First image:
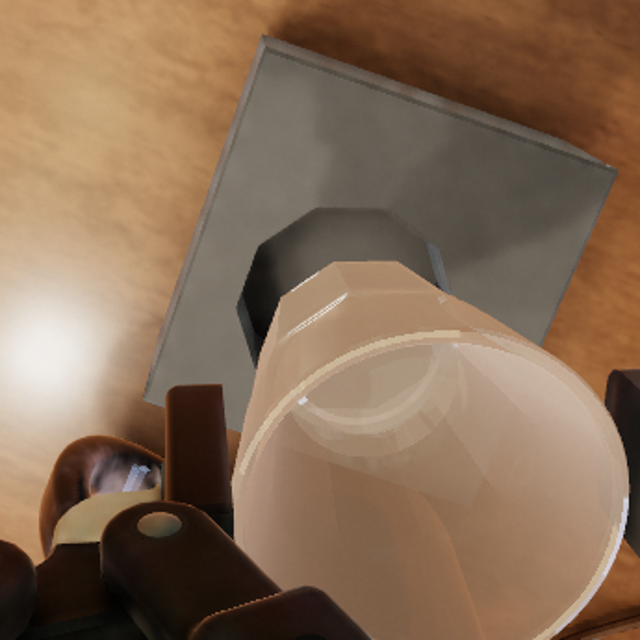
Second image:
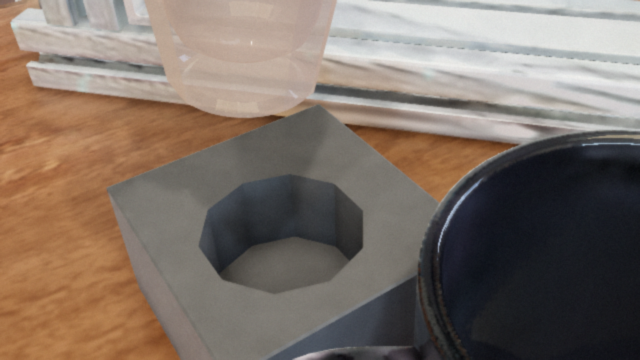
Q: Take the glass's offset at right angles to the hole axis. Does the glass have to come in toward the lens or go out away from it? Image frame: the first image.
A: out

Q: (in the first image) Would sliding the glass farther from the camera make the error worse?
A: No

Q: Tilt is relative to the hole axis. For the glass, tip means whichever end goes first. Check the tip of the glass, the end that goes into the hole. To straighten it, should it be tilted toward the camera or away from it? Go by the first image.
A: Away from it

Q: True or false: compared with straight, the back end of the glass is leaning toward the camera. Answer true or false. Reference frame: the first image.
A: false

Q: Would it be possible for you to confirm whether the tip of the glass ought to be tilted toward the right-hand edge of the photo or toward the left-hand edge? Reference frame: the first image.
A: It ought to be tilted toward the right-hand edge.
